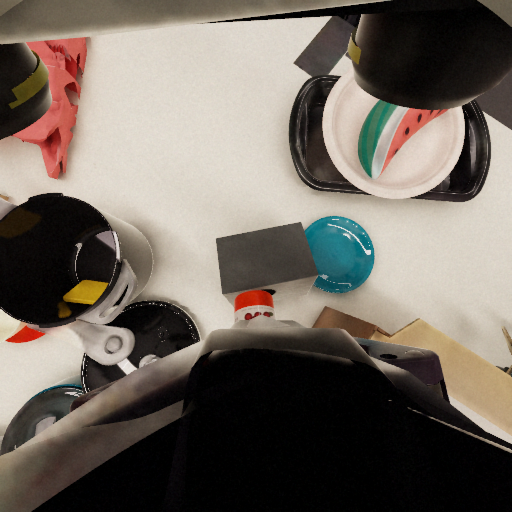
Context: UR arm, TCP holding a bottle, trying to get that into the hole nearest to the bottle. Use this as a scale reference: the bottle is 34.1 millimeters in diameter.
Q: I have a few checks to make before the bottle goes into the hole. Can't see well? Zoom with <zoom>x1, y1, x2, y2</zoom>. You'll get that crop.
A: <zoom>200, 240, 300, 340</zoom>
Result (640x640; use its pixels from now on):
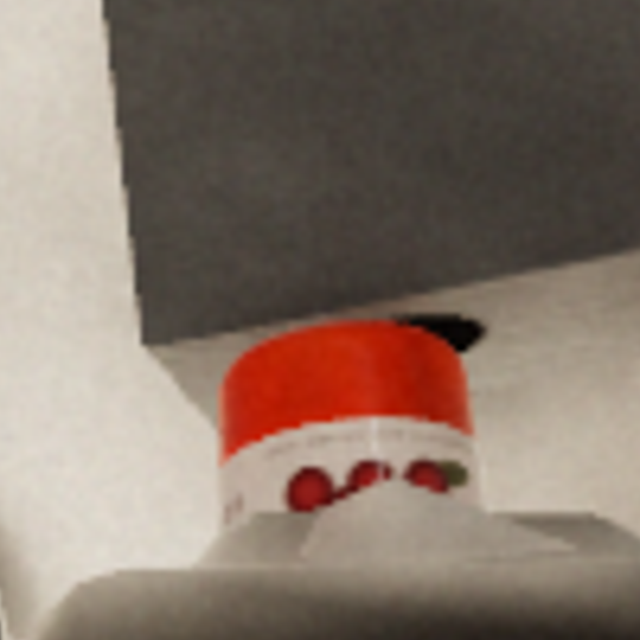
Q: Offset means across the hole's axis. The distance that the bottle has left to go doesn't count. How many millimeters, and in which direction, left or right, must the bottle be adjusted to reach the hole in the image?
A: 4.7 mm, right
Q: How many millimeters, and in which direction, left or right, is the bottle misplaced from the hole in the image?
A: 4.7 mm, left
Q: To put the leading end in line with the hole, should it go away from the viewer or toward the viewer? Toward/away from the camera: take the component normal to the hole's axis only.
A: Away
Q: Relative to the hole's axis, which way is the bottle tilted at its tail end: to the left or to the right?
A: Left
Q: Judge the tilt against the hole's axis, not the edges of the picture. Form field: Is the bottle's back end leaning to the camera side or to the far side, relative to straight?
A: The back end leans 10° to the camera side.
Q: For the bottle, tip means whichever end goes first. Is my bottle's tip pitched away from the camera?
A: Yes.
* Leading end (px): [340, 365]
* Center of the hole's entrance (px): [372, 353]
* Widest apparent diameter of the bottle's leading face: 233 px
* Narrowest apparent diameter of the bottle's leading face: 95 px
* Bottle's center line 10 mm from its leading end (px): [347, 435]
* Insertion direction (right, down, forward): [-0.18, -0.89, 0.42]
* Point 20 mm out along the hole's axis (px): [397, 487]
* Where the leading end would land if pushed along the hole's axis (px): [333, 325]
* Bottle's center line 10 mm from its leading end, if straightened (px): [353, 438]
